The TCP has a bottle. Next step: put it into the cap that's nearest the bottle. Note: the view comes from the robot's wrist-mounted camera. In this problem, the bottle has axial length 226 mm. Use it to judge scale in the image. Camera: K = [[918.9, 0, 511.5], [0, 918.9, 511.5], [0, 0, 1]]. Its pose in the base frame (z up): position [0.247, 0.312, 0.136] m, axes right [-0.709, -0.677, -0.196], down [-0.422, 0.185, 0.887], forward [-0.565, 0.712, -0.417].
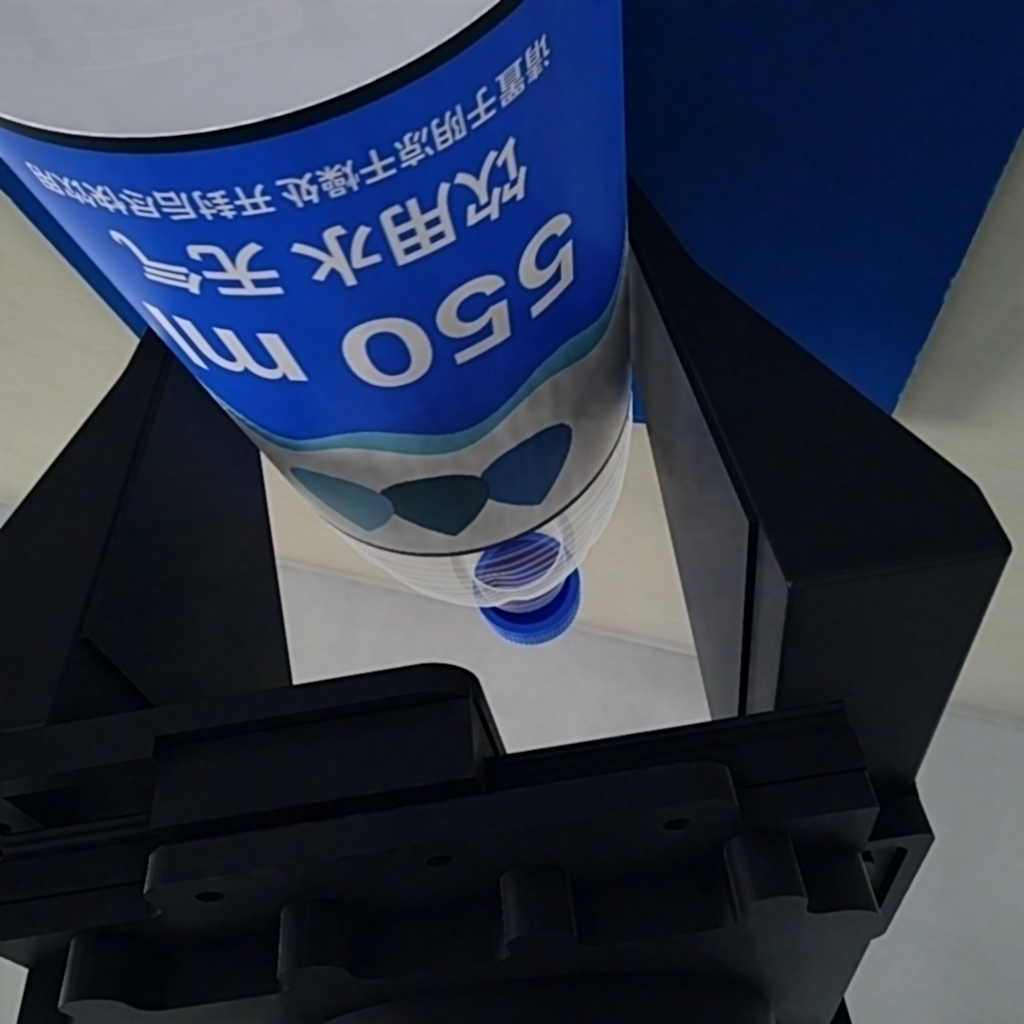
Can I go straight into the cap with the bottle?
No. Shift the bottle 3.5 mm away from the viewer. Then guide it straight in.

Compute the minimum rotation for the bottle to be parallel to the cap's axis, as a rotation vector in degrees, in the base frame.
[1, 1, -1]

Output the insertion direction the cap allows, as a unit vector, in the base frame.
[-0.77, 0.64, -0.06]

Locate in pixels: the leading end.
(520, 567)

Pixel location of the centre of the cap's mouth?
(525, 581)

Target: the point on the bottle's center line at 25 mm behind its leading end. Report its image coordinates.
(507, 535)

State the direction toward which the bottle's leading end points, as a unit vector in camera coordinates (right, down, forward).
[0.13, 0.37, 0.92]

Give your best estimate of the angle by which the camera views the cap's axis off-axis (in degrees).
20°

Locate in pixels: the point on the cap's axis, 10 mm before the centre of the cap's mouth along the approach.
(521, 569)

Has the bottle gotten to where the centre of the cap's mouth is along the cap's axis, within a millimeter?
No

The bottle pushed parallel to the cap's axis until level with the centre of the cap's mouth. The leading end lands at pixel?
(528, 591)
